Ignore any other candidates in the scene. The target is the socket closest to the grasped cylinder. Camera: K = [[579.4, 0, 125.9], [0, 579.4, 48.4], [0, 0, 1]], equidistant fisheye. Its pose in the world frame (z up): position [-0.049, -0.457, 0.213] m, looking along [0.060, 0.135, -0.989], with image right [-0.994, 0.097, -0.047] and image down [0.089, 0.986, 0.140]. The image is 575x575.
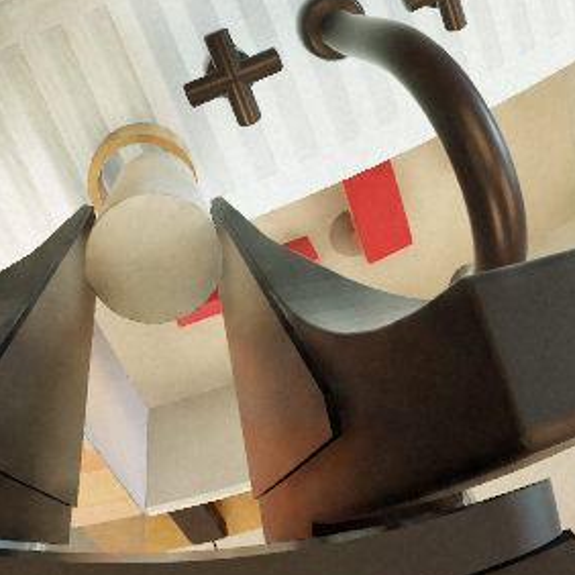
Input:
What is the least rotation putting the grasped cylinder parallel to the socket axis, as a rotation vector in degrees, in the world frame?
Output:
[-13, 1, 0]
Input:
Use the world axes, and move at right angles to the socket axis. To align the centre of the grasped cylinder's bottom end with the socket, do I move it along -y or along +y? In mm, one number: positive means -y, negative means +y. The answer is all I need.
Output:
0.9
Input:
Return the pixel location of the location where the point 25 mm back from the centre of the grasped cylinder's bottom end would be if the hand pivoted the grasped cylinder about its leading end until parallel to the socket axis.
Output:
x=155, y=221
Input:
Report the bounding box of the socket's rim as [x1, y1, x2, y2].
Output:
[98, 143, 186, 225]
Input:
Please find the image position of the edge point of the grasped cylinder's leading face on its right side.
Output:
x=196, y=192
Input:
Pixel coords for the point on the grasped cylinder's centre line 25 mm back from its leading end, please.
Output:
x=155, y=204
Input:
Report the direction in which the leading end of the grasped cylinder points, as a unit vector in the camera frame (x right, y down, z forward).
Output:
[0.05, 0.08, 1.00]
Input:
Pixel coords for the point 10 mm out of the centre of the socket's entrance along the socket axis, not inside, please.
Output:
x=141, y=196
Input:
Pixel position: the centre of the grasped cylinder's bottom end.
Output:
x=155, y=191
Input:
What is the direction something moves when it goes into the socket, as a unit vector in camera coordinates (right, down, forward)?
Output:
[0.05, -0.14, 0.99]
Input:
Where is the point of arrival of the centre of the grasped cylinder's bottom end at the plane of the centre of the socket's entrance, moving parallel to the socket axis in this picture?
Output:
x=155, y=187
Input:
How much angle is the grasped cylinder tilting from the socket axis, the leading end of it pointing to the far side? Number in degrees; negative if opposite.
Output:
13
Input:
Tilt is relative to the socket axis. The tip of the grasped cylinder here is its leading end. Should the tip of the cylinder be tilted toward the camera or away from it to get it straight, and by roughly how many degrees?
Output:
Toward the camera, 13°
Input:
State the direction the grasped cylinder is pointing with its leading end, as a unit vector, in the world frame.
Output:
[0.01, 0.22, -0.98]
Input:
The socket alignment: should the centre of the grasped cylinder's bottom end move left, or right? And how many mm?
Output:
4.9 mm left
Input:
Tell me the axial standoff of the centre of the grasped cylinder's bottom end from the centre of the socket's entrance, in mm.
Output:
4.4
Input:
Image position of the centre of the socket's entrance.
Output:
x=142, y=185
